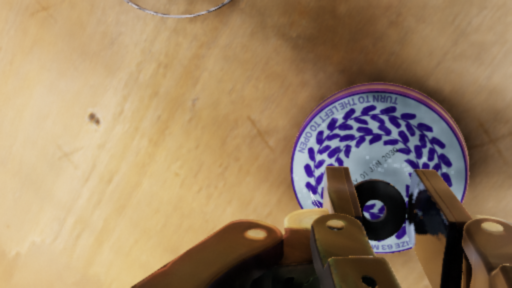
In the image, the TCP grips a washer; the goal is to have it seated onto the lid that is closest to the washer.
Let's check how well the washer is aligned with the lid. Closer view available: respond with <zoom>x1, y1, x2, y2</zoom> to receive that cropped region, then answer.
<zoom>230, 8, 510, 288</zoom>
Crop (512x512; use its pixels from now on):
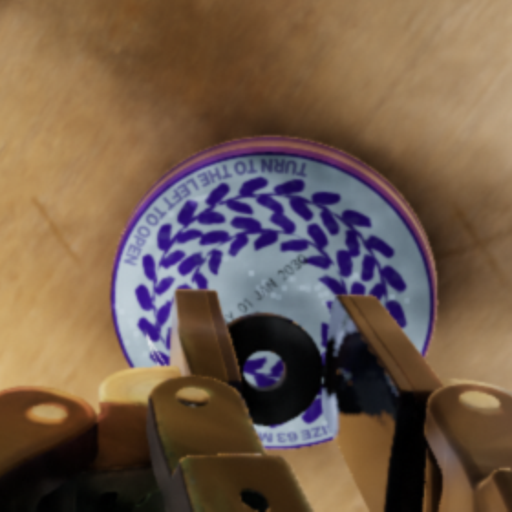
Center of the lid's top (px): [265, 302]
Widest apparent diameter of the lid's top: 254 px
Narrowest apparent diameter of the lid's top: 233 px
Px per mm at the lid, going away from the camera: 4.6
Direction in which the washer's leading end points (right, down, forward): [0.05, -0.17, 0.98]
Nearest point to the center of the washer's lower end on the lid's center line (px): [257, 368]
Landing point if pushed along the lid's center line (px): [269, 301]

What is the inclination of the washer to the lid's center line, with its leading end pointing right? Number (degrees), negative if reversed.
-11

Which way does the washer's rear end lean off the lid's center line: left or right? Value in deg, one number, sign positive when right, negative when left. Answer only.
11

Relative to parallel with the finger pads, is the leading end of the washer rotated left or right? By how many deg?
Can't tell exactly from this view: probably between 22° left and 8° right. I'd look again from closer, or from another side.

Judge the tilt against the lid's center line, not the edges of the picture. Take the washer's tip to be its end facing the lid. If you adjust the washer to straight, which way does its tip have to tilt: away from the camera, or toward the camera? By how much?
Toward the camera, 7 degrees

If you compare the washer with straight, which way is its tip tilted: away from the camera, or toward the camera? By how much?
Away from the camera, 7 degrees

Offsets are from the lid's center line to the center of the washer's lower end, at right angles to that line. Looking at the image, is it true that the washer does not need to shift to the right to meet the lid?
Yes

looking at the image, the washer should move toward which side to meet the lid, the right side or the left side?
the left side
